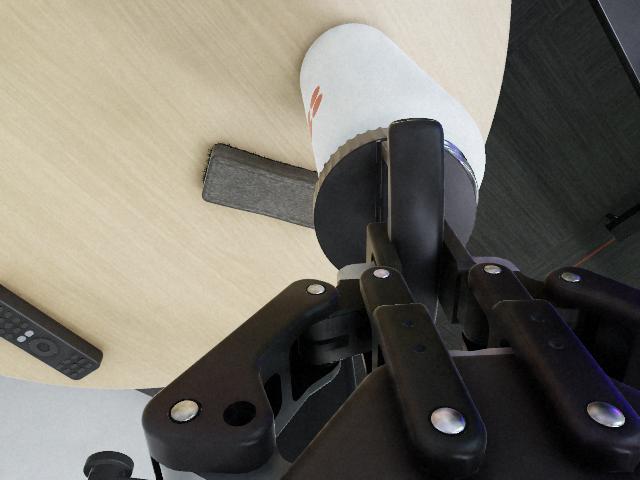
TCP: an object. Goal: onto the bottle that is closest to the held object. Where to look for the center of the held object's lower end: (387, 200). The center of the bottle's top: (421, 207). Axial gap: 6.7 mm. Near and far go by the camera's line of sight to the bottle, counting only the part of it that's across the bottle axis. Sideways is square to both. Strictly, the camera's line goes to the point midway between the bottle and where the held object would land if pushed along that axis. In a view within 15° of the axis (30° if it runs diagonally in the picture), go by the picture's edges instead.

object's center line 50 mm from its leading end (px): (408, 248)
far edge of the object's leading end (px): (417, 258)
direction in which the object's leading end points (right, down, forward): [-0.01, -0.42, 0.91]
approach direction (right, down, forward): [-0.09, -0.56, 0.82]
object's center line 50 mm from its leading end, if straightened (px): (416, 267)
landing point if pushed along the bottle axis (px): (384, 193)
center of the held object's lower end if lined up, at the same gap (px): (424, 214)
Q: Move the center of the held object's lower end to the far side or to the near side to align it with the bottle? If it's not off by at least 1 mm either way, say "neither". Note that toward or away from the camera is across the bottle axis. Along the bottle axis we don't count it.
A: far side
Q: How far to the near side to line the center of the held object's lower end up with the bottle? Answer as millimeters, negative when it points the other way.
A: -16.0
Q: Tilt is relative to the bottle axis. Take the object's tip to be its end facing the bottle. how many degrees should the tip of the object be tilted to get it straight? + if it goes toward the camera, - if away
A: +10°
